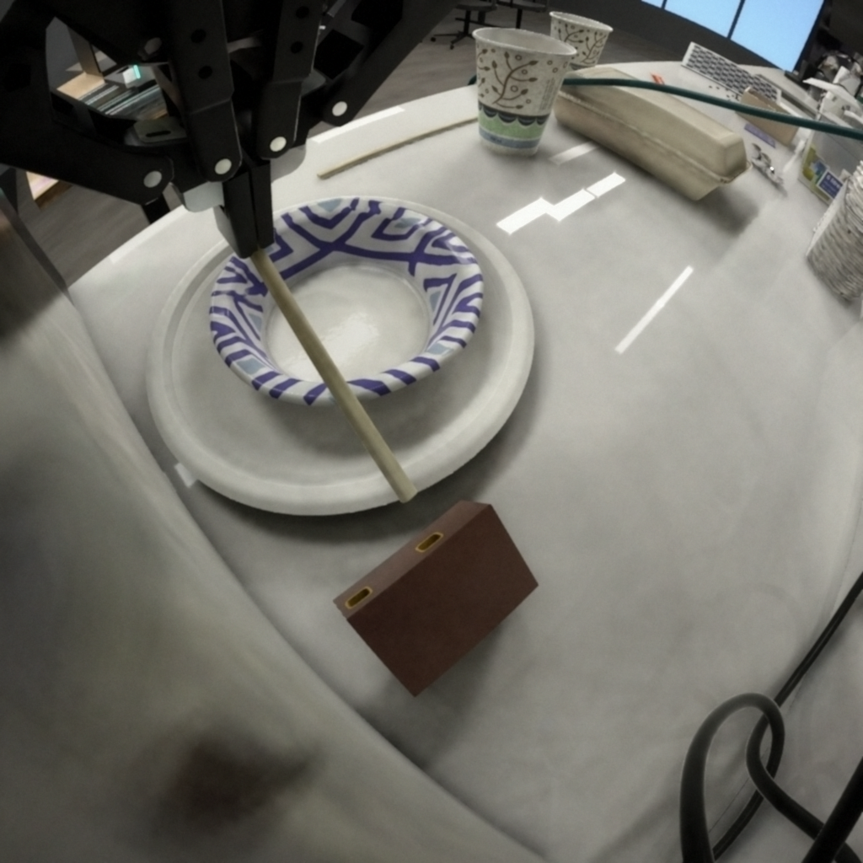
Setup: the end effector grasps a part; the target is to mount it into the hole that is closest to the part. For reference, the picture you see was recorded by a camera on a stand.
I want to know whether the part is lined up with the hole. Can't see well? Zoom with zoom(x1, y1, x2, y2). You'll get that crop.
zoom(320, 420, 470, 570)
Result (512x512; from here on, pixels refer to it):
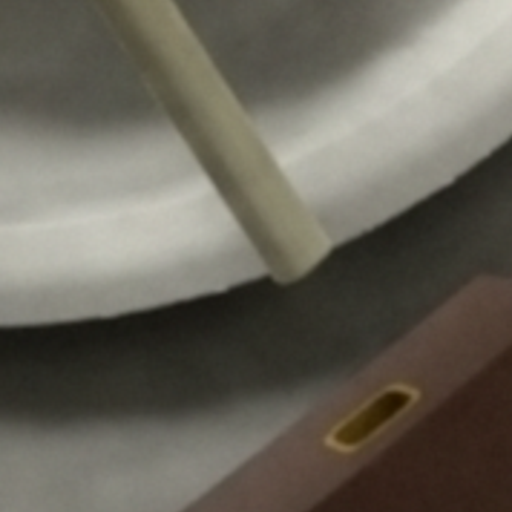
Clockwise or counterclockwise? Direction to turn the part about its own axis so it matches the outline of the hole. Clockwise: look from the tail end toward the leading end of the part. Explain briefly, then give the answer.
Across its leading end, its midline runs from (287,284) to (324,248)
Matched to the hole, that would run from (281,284) to (329,247)
So it's rolled about 20° counterclockwise
=> Clockwise
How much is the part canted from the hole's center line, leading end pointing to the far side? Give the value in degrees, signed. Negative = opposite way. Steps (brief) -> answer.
If it were straight, the part would be seen about 75° from end-on
It's seen about 75° from end-on
Its tail end leans 75 - 75 = 0°
=> 0
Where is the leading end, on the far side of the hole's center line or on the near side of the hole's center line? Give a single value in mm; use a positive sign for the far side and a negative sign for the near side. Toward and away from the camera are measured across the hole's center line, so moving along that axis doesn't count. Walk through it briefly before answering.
Leading end at (305,266), hole at (372,417)
Gap along the axis ≈ 15.7 mm
Pushed straight in, it lands at (387,390)
Its miss has a component of 14.6 px to the far side
Scale that way ≈ 3.62 px/mm
Offset = 14.6 / 3.62 = 4.0 mm
=> 4.0
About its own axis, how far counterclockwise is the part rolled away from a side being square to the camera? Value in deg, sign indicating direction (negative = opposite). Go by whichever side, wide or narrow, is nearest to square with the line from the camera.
36
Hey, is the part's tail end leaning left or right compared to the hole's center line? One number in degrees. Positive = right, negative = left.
-1
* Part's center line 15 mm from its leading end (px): (223,141)
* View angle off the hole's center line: 68°
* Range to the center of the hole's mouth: 14.6 cm
